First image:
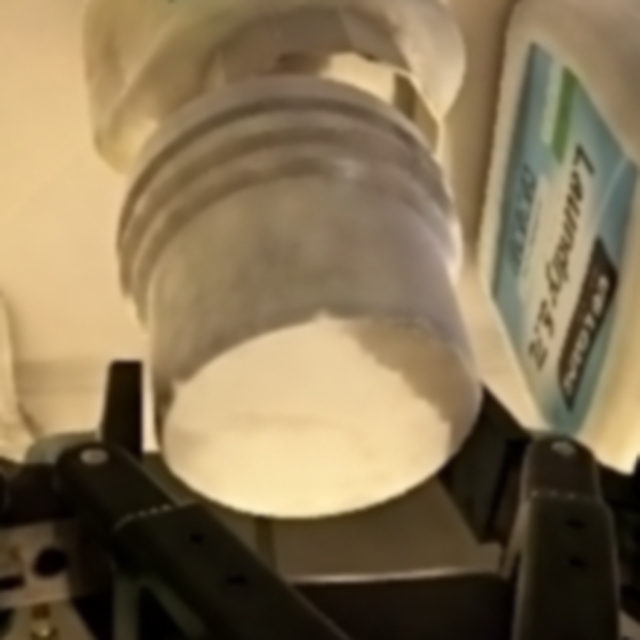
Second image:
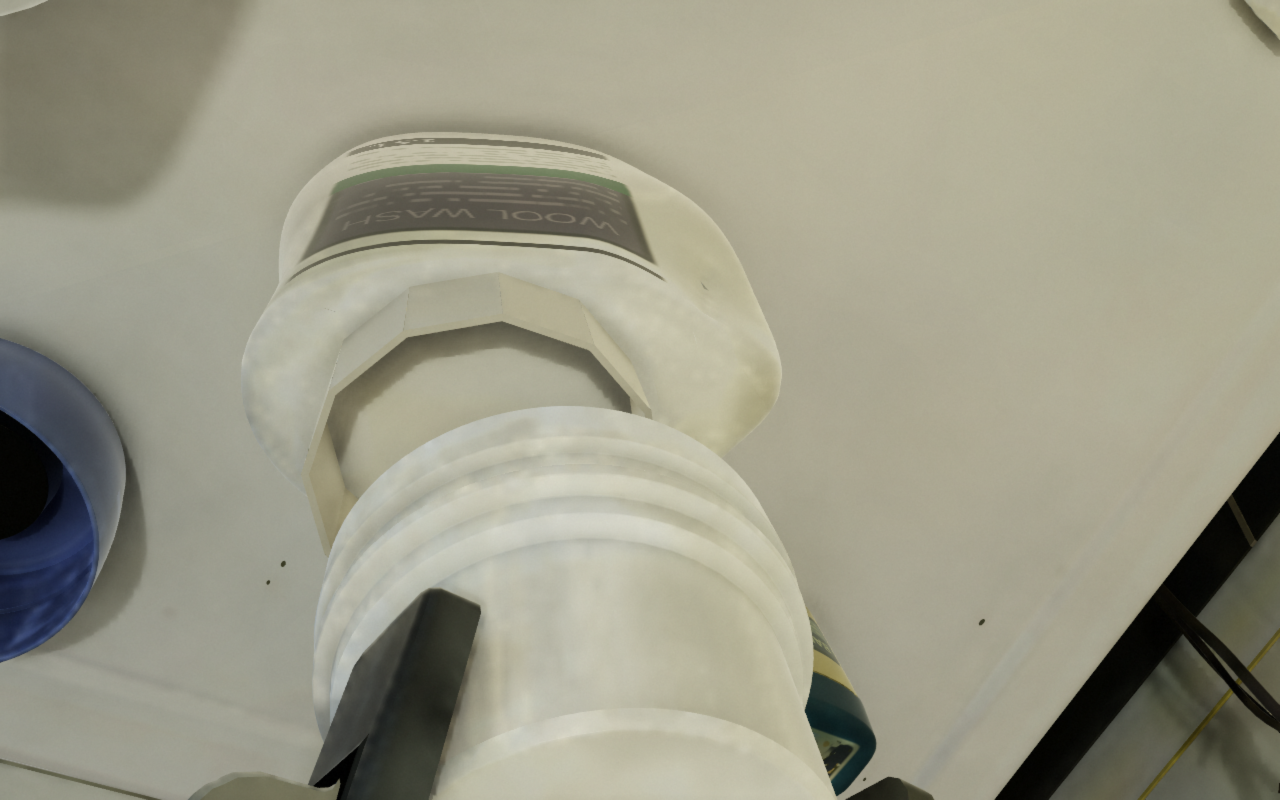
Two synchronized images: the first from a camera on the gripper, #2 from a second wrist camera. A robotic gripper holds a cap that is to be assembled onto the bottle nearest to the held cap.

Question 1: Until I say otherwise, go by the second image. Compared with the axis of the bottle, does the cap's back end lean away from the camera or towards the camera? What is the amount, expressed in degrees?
0°
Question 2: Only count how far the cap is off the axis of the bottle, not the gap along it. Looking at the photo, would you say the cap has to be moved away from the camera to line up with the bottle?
No
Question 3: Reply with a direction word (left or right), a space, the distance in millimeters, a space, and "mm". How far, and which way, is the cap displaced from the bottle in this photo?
right 10 mm
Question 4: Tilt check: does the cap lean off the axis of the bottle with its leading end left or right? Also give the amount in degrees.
0°
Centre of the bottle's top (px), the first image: (323, 162)
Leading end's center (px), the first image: (283, 214)
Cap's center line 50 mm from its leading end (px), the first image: (313, 377)
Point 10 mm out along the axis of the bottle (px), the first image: (330, 184)
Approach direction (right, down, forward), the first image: [0.02, -0.69, 0.72]
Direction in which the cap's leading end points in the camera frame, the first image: [0.01, -0.70, 0.72]
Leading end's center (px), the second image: (559, 602)
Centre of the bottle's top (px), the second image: (488, 482)
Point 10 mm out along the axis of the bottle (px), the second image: (489, 509)
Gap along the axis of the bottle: 26 mm
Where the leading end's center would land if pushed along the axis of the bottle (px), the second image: (548, 522)
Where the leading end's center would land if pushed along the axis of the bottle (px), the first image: (271, 153)
